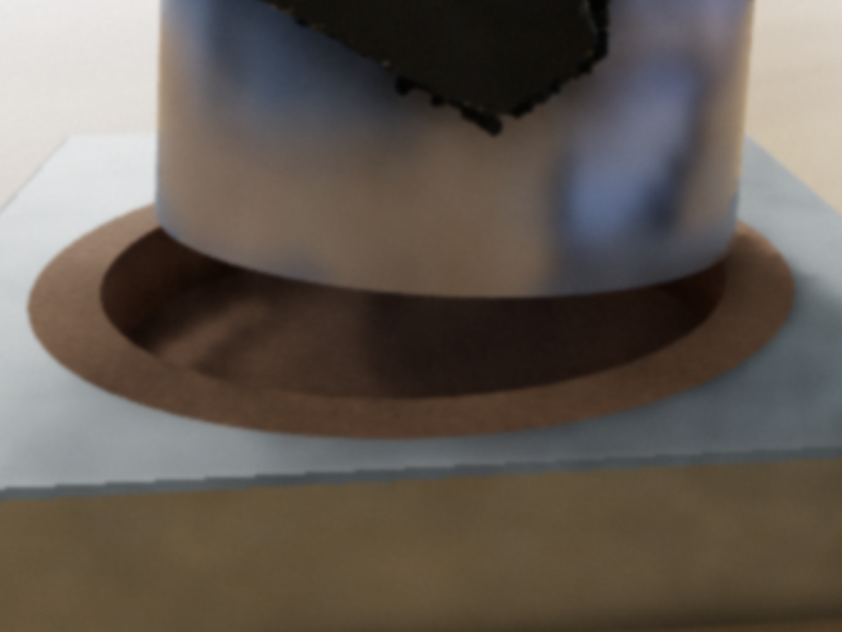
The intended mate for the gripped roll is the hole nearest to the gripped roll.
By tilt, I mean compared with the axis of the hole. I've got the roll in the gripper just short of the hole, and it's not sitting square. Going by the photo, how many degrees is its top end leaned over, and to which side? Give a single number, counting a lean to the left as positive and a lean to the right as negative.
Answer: -4°
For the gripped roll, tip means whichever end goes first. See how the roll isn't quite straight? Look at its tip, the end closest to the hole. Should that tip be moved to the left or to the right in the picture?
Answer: Right
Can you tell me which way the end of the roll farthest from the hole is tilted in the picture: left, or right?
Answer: Right
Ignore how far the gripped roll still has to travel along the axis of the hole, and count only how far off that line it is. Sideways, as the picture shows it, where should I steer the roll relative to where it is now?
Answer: Further left
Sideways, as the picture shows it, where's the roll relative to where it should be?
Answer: Too far right
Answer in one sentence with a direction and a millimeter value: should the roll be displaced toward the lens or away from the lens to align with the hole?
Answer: It should be displaced 9.8 mm toward the lens.
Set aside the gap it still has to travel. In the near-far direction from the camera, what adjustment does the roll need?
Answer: Move it nearer the camera.
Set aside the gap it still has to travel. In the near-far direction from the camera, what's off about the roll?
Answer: It's too far from the camera.
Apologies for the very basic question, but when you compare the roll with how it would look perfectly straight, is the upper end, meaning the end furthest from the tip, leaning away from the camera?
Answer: Yes
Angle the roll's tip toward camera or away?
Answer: away
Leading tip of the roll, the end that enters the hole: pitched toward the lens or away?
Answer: Toward the lens
